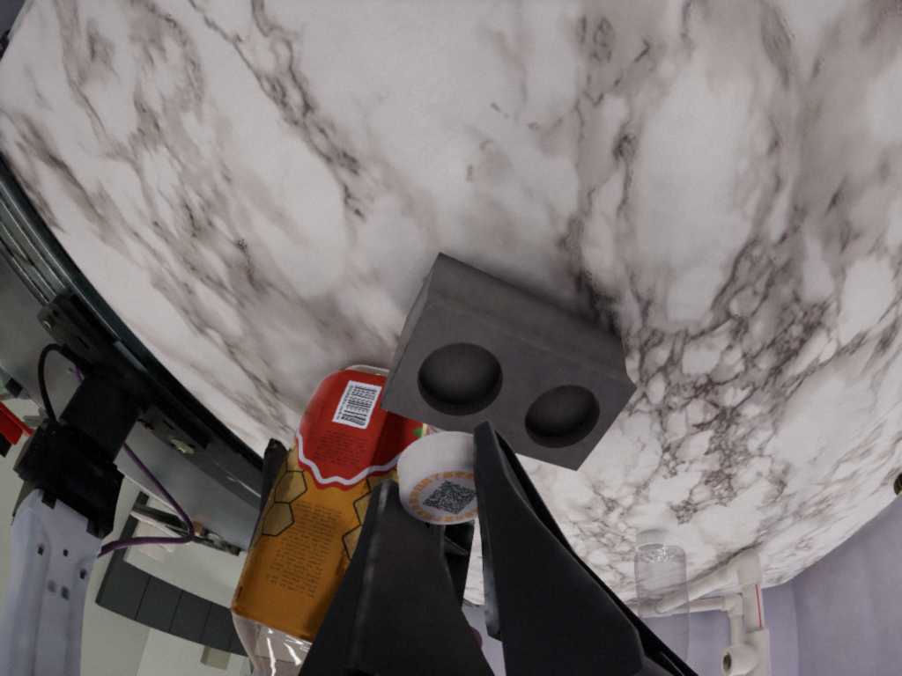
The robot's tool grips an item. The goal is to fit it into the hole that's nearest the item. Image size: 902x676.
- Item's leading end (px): [447, 466]
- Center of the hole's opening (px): [460, 381]
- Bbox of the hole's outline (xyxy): [417, 343, 502, 415]
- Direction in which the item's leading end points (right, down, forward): [-0.10, -0.51, 0.85]
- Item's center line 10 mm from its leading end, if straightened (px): [447, 489]
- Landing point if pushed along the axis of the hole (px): [444, 402]
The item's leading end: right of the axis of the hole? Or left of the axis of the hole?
Left
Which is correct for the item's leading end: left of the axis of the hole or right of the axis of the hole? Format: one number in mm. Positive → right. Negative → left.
-6.3
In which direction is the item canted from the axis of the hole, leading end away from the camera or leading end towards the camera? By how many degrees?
Towards, 6°
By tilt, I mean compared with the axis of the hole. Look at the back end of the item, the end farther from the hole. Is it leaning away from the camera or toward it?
Away
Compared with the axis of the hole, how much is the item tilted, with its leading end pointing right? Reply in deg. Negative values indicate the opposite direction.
-4
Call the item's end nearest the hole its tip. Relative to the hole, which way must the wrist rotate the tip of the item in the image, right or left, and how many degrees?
Right, 4 degrees
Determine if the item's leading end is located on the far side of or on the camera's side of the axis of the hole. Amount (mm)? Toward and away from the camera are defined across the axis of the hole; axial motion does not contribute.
Far side, 8.8 mm
